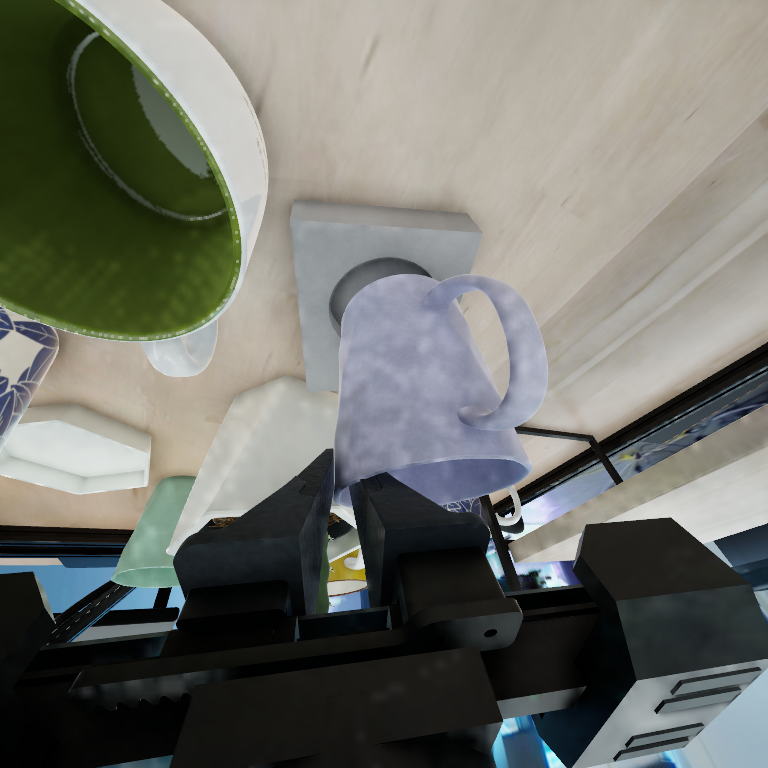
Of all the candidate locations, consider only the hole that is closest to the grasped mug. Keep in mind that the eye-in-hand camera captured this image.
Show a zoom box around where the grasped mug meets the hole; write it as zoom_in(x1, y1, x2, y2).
zoom_in(210, 120, 600, 510)
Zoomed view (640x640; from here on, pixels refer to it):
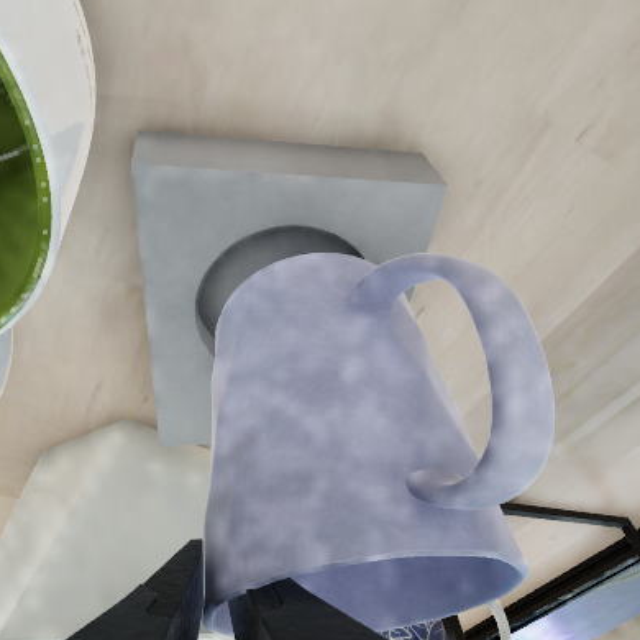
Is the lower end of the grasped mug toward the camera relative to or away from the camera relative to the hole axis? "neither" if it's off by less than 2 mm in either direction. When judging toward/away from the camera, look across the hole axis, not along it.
Toward
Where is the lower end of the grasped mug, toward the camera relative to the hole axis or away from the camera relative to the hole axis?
Toward
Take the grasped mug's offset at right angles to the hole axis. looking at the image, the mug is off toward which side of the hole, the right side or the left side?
the right side
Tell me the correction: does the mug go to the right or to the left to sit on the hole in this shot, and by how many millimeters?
To the left, 7.6 millimeters
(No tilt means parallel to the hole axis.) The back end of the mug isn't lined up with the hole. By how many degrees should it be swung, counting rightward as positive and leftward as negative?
+3°
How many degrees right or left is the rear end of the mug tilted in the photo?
3° left.
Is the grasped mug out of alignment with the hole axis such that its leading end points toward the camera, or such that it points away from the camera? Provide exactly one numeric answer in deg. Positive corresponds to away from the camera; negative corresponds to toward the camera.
-10
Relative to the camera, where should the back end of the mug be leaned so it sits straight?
Toward the camera
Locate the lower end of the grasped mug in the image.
(311, 328)
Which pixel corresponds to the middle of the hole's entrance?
(287, 314)
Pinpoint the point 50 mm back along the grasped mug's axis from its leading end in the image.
(332, 445)
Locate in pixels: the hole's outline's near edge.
(265, 228)
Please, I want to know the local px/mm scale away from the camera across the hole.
2.1
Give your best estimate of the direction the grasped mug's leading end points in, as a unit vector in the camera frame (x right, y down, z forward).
[-0.11, -0.85, 0.52]
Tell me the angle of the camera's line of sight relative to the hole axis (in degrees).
35°
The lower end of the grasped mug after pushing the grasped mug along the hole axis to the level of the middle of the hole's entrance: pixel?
(304, 302)
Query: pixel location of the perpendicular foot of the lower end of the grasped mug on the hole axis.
(292, 340)
